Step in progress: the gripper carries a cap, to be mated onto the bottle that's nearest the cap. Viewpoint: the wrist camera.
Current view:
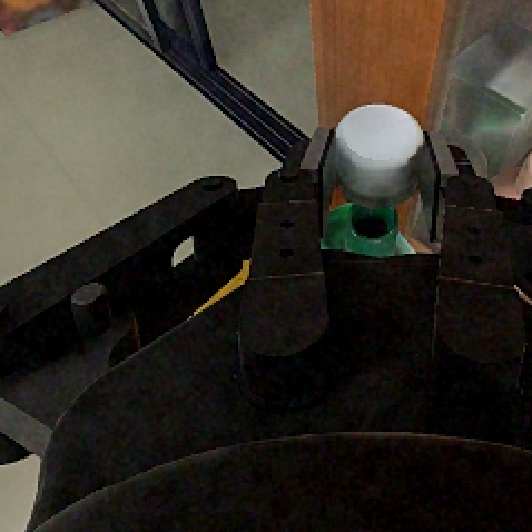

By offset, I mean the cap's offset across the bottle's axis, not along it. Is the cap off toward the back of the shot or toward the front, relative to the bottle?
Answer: Toward the back

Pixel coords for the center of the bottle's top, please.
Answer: (372, 218)

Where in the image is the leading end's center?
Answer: (377, 174)

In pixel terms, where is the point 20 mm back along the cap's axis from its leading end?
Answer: (379, 139)

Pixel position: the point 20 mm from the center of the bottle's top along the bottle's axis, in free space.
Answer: (375, 191)

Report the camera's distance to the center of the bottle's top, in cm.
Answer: 19.1 cm

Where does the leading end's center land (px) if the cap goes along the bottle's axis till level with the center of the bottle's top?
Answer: (373, 213)
